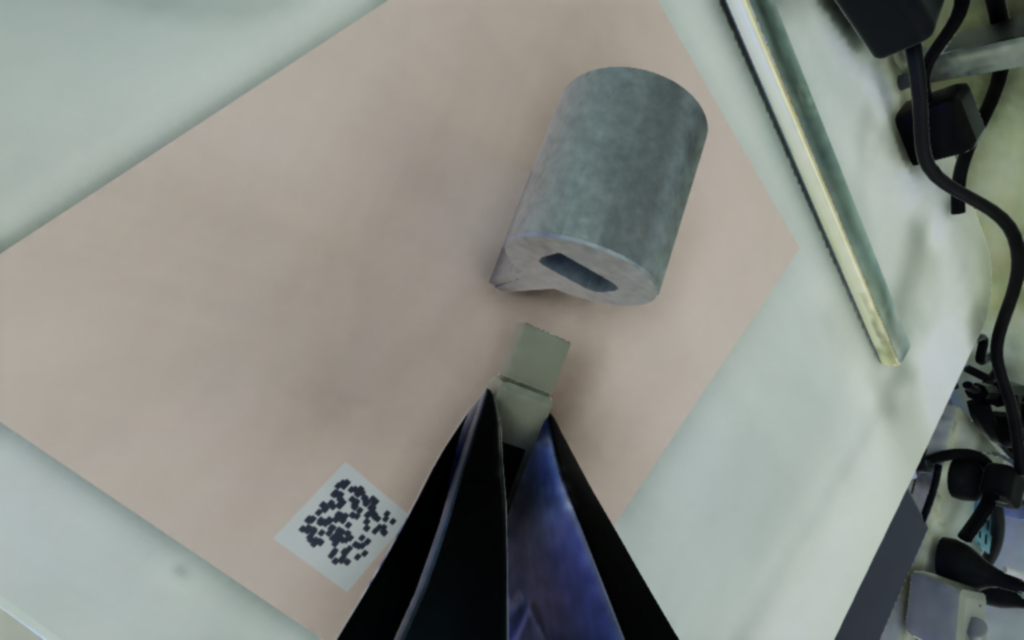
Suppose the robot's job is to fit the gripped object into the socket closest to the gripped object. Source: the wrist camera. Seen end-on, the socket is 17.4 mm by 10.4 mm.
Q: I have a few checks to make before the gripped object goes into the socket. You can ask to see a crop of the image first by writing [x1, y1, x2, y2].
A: [410, 200, 750, 540]
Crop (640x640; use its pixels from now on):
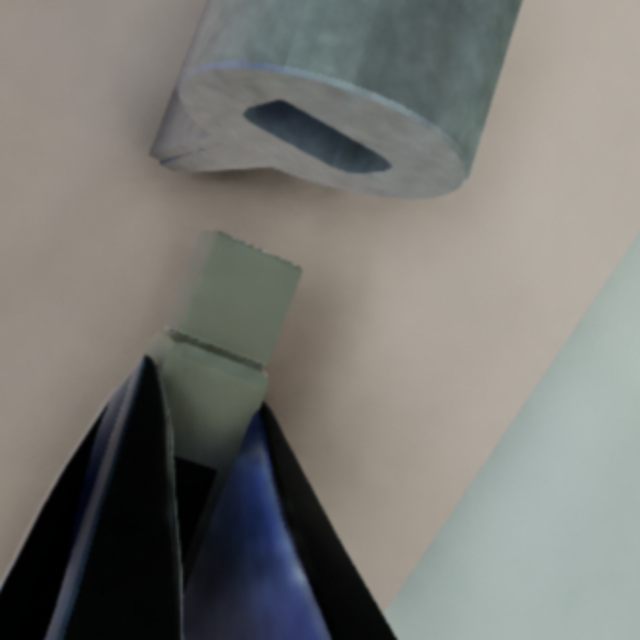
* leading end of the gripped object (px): (253, 247)
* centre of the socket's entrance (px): (317, 140)
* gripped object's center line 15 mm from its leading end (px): (205, 372)
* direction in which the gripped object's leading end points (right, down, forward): [0.36, -0.93, 0.10]
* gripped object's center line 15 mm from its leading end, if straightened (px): (208, 374)
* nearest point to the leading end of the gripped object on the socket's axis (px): (279, 251)
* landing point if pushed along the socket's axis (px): (290, 140)
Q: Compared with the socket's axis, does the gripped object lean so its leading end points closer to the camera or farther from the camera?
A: closer
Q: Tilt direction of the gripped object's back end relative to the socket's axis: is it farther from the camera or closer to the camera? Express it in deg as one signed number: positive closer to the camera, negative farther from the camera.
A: -5
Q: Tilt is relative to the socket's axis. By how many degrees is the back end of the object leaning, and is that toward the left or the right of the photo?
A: 2°, toward the left.
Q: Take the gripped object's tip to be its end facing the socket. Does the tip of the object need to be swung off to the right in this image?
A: No.
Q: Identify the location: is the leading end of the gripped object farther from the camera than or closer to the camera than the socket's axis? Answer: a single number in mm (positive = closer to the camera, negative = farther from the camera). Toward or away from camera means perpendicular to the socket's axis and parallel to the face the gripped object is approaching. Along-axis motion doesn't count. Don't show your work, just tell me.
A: -3.1
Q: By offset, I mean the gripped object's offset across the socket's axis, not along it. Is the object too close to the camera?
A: No.
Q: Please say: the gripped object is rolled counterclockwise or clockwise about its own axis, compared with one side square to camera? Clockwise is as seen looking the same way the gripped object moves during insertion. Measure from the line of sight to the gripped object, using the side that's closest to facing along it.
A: clockwise
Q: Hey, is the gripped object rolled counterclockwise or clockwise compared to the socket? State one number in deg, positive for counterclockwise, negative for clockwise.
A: 2
